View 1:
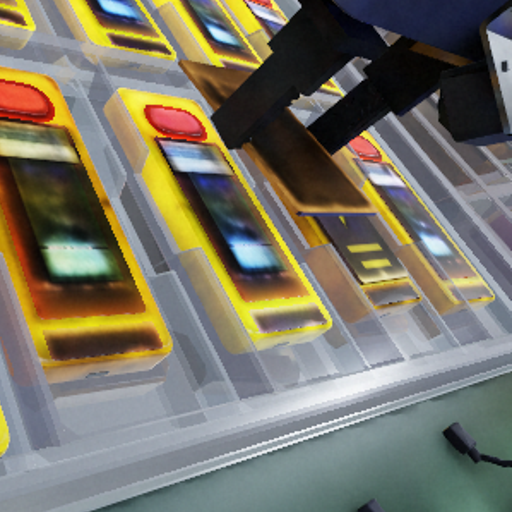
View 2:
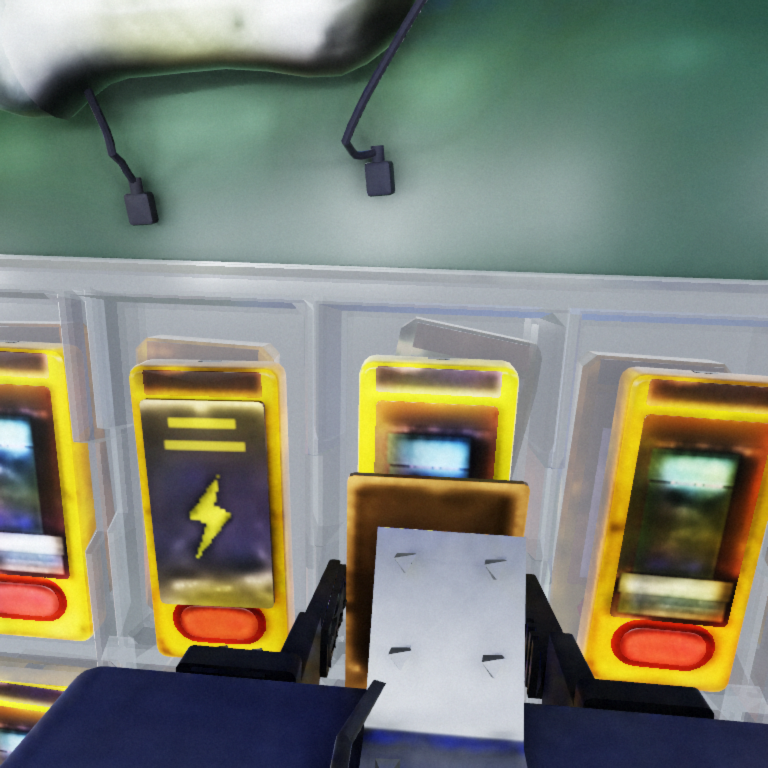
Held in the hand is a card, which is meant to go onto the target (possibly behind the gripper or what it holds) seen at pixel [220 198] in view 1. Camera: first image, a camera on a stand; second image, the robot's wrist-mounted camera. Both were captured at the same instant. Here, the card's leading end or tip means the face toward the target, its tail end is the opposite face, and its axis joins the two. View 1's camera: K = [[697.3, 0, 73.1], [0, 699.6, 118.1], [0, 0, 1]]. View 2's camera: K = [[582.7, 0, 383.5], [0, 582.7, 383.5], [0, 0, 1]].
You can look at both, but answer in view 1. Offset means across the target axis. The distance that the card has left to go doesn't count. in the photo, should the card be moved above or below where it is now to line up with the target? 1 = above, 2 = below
2
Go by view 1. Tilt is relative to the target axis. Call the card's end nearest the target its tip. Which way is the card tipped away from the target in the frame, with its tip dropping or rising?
dropping
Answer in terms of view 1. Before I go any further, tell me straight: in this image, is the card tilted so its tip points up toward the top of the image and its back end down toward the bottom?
No
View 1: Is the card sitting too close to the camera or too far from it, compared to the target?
Too far
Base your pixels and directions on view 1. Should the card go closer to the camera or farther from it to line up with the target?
Closer
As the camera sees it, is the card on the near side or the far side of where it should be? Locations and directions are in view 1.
the far side
